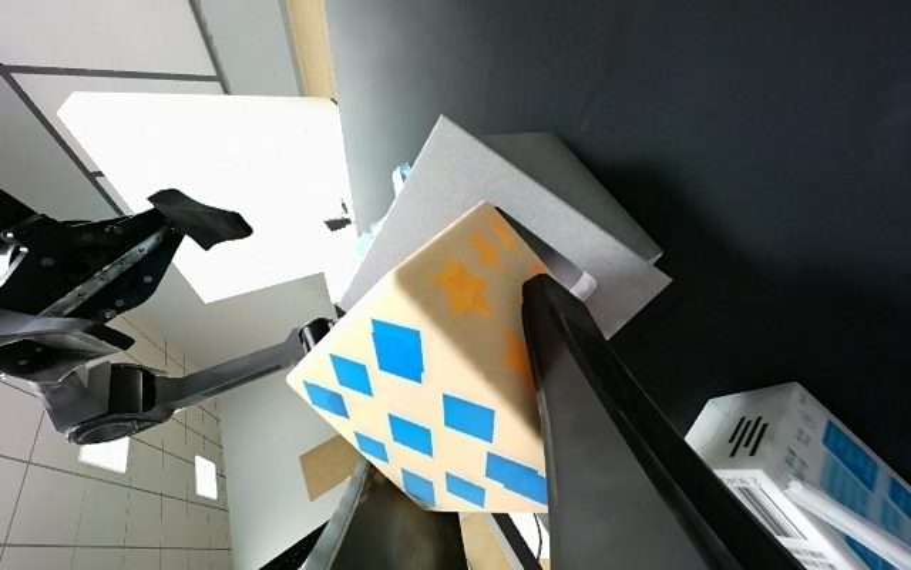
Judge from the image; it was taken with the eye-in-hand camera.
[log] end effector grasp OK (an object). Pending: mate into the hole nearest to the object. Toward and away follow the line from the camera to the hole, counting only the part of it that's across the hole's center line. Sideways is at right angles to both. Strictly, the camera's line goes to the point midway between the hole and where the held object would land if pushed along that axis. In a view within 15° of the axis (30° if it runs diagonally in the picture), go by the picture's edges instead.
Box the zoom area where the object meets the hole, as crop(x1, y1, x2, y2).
crop(250, 100, 690, 540)
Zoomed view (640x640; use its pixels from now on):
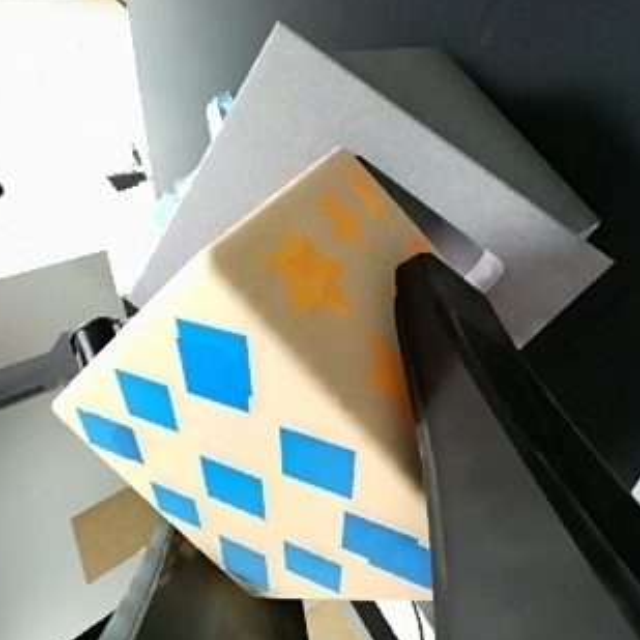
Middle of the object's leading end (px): (340, 293)
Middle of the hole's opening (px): (363, 281)
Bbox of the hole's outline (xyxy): [242, 144, 511, 401]
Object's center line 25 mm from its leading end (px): (308, 353)
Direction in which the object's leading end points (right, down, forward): [0.37, -0.46, 0.81]
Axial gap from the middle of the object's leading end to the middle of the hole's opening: 23.7 mm
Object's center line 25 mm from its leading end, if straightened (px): (322, 329)
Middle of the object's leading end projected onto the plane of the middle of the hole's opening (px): (352, 272)
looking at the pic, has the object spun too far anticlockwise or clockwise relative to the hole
clockwise
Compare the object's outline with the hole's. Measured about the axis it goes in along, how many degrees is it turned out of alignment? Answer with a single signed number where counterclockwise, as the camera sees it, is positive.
-13 degrees
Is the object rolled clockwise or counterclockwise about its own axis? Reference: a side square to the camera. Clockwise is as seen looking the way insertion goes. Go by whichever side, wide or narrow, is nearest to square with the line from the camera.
Clockwise
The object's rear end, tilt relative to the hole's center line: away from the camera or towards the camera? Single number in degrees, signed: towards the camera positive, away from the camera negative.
-16
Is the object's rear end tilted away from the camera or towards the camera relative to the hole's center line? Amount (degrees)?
16 degrees away
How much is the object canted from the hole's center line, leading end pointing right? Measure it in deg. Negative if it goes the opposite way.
+1
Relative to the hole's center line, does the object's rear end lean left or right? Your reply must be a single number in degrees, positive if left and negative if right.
+1
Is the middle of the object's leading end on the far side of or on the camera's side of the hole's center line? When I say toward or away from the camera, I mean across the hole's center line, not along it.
Camera's side
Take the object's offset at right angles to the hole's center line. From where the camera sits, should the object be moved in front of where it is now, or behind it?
behind
